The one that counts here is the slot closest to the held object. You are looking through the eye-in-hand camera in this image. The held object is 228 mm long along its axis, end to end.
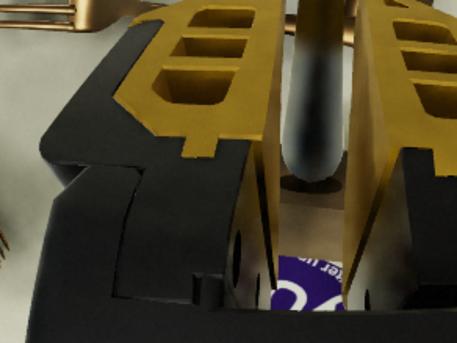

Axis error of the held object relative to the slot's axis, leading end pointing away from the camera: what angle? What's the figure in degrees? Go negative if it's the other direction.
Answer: 2
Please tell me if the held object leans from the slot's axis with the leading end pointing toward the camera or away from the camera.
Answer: Away
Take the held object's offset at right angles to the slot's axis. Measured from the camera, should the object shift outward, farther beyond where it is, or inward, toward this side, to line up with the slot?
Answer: Outward
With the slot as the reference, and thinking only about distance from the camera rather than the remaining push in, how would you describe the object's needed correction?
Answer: Further from the camera
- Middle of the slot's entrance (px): x=309, y=184
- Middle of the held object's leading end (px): x=310, y=177
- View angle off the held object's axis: 40 deg
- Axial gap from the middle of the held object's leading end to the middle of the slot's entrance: 5.1 mm
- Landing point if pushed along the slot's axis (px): x=309, y=188
